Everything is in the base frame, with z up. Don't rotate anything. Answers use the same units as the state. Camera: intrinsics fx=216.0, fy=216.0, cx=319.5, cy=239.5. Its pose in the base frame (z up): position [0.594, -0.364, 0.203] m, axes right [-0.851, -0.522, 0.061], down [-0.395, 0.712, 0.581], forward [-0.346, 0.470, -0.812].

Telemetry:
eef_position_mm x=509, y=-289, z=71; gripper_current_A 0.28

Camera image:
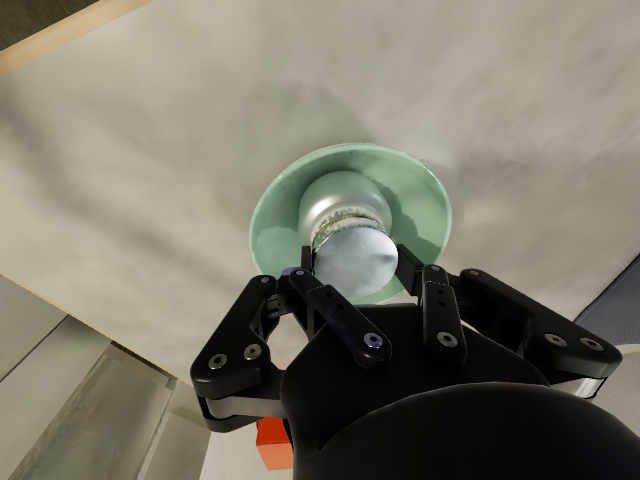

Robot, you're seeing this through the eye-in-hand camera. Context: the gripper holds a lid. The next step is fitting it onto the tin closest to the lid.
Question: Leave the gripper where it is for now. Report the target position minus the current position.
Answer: x=0, y=0, z=0
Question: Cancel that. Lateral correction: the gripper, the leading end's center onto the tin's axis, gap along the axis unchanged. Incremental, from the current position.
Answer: x=4, y=-3, z=0
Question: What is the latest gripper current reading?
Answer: 0.28 A
